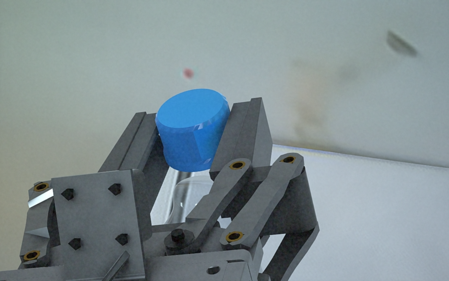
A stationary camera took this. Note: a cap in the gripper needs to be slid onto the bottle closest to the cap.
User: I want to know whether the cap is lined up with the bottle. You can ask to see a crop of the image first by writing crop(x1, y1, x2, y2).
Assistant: crop(100, 80, 270, 250)
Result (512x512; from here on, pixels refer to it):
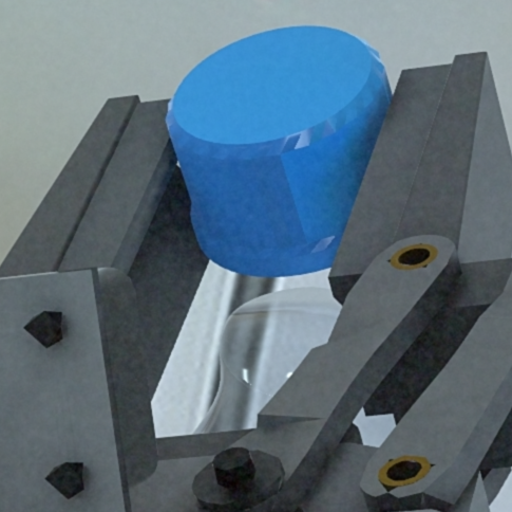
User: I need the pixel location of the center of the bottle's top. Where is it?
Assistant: (309, 341)
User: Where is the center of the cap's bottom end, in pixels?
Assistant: (308, 205)
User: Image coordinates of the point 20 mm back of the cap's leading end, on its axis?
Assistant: (273, 89)
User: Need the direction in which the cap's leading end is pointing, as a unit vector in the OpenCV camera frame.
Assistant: [0.24, 0.80, 0.55]
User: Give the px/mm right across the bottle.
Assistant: 6.9
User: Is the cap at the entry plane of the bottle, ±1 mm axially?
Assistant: No
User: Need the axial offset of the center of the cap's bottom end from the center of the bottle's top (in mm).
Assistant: 24.7 mm
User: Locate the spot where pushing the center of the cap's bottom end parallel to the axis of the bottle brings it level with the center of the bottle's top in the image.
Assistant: (307, 344)
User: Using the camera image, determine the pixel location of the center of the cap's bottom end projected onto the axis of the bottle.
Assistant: (311, 203)
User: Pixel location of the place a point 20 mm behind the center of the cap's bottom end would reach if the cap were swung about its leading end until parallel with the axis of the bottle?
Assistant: (310, 87)
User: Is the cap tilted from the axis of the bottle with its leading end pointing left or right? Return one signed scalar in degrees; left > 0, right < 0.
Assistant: -14.8
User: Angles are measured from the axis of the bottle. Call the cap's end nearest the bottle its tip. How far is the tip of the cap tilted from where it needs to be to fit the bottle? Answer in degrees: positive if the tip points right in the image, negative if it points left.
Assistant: +14.8°
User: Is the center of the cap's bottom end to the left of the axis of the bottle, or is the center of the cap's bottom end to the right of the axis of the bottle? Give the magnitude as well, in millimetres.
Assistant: Left, 0.4 mm
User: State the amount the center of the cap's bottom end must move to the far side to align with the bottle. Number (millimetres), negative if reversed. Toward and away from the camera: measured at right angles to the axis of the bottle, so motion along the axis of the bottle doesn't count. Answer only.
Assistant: +0.5
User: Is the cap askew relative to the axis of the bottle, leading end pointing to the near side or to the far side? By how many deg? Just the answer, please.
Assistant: Near side, 1.5°
